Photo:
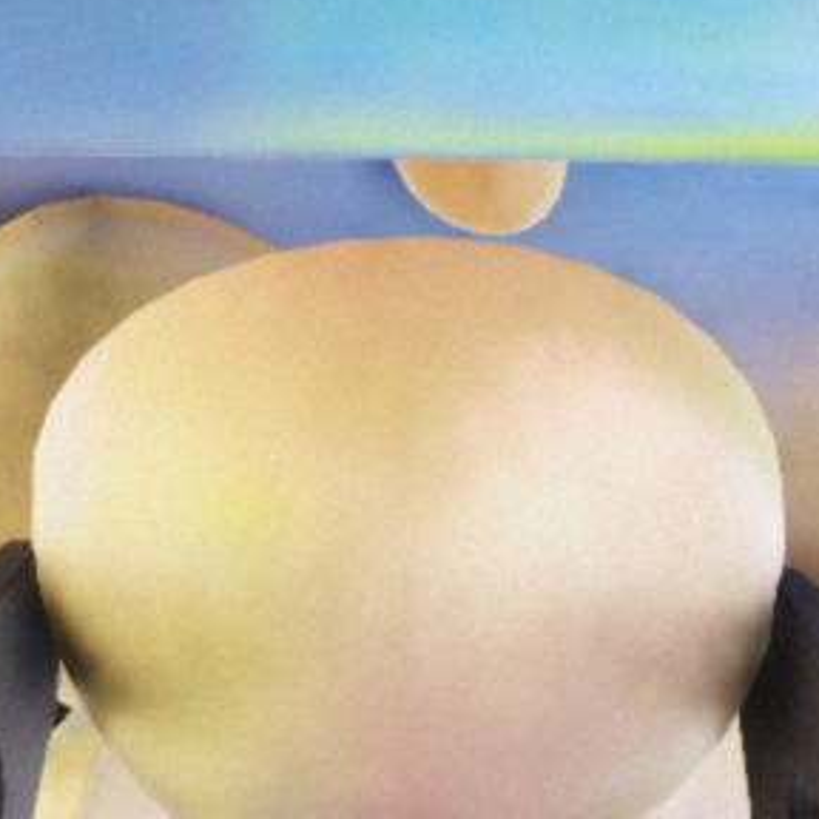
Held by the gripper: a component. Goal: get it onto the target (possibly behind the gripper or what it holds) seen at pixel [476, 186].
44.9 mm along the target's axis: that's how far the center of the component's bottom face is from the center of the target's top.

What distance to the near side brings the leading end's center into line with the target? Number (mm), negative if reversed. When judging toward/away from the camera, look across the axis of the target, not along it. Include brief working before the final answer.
Leading end at (411, 510), target at (476, 186)
Gap along the axis ≈ 44.9 mm
Pushed straight on, it lands at (421, 156)
Its miss has a component of 29.7 px to the near side
Scale that way ≈ 7.91 px/mm
Offset = 29.7 / 7.91 = 3.8 mm
Answer: -3.8
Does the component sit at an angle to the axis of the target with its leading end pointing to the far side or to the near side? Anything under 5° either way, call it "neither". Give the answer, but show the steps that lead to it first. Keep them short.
If it were straight, the component would be seen about 50° from end-on
It's seen about 52° from end-on
Its rear end leans 52 - 50 = 2° to the far side, so its leading end points to the near side
Answer: neither
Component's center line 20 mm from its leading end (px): (405, 759)
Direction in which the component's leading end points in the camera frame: [0.01, -0.61, 0.79]
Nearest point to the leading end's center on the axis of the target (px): (483, 543)
